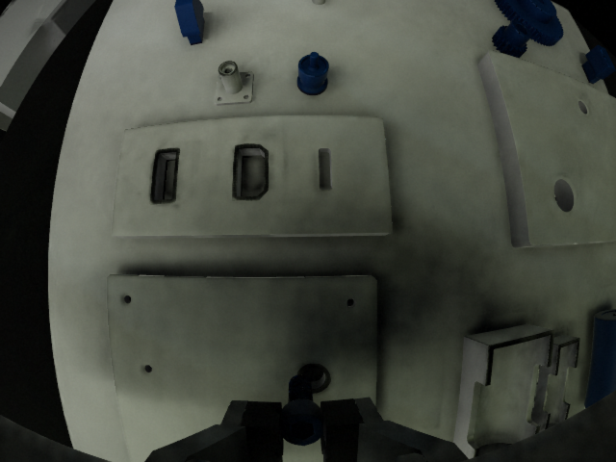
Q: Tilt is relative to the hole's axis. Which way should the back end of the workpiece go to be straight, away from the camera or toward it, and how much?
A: Toward the camera, 9 degrees.
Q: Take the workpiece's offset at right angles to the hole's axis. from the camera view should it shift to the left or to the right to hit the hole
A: to the right
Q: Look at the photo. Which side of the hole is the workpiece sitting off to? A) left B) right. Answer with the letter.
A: A
